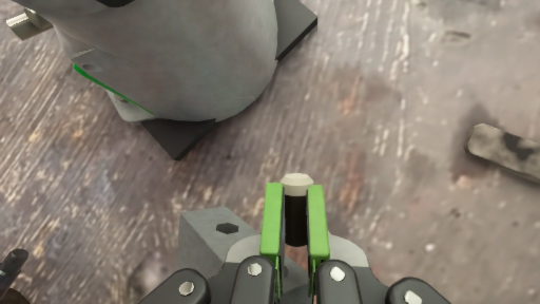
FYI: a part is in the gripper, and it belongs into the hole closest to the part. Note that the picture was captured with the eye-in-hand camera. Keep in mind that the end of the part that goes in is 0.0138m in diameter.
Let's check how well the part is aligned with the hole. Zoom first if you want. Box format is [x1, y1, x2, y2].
[200, 134, 370, 304]
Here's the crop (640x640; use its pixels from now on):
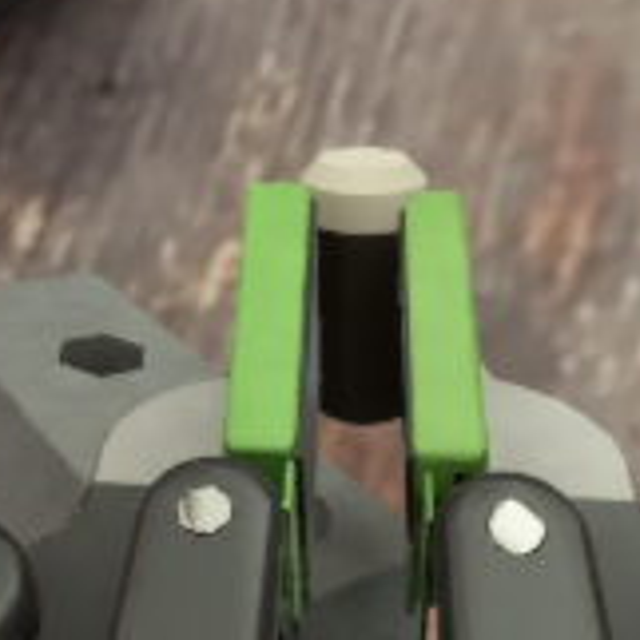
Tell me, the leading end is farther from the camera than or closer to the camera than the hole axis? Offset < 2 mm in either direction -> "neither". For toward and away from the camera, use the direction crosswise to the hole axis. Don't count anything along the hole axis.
closer
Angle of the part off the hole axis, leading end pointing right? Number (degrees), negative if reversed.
8
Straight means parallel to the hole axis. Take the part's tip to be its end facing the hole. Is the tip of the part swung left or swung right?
It's swung right.
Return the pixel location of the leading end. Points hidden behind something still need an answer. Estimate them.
[363, 405]
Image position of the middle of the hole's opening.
[271, 510]
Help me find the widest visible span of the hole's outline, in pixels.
123 px
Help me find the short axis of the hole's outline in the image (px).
71 px
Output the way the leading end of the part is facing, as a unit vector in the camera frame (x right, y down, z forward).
[0.01, 0.99, 0.15]
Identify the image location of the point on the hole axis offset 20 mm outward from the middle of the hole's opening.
[292, 362]
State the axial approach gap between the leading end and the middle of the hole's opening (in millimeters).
18 mm
